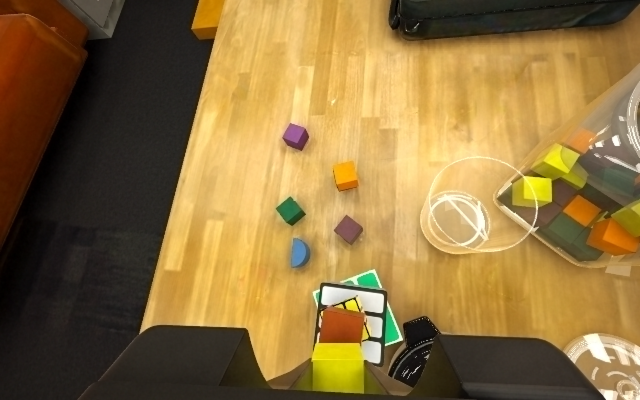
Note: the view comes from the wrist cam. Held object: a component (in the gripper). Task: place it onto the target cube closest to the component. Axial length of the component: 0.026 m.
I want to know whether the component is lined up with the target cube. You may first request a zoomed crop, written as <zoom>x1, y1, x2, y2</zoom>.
<zoom>250, 260, 390, 400</zoom>
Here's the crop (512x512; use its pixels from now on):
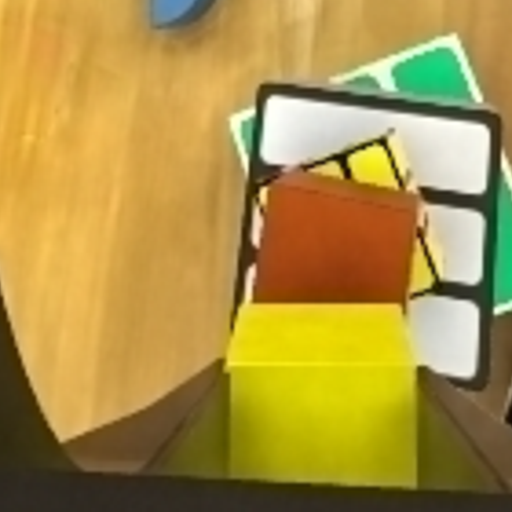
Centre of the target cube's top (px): (329, 277)
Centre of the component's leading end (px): (322, 391)
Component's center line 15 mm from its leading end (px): (322, 434)
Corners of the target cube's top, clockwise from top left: (267, 181), (417, 211), (397, 382), (242, 344)
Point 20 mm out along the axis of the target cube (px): (312, 305)
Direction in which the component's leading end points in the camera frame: [0.06, 0.19, 0.98]
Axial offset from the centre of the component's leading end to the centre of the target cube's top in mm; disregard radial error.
Can't tell exactly from nearly end-on: probably 0 to 14 mm. A side view would help.
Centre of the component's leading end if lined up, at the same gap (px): (323, 287)
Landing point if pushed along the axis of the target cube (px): (328, 376)
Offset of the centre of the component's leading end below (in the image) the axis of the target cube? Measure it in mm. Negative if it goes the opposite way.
15
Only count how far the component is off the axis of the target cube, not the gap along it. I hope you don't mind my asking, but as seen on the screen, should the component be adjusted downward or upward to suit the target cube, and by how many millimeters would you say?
Upward, 15 mm
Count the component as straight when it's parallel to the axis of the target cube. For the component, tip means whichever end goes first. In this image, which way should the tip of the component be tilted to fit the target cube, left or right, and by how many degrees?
Right, 7.6 degrees
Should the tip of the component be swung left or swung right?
It should be swung right.
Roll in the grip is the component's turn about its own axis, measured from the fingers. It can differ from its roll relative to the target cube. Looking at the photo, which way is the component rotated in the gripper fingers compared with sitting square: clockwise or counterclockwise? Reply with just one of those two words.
counterclockwise
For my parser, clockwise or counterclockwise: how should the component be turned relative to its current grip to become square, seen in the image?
clockwise
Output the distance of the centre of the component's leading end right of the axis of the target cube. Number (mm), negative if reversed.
0
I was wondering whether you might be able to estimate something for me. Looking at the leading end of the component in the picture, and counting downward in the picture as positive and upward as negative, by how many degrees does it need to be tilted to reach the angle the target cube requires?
+4.5°
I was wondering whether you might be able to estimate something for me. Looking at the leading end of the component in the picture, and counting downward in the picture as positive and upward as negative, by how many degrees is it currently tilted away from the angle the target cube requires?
-4.5°
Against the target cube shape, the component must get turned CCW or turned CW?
CW
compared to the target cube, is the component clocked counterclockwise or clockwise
counterclockwise
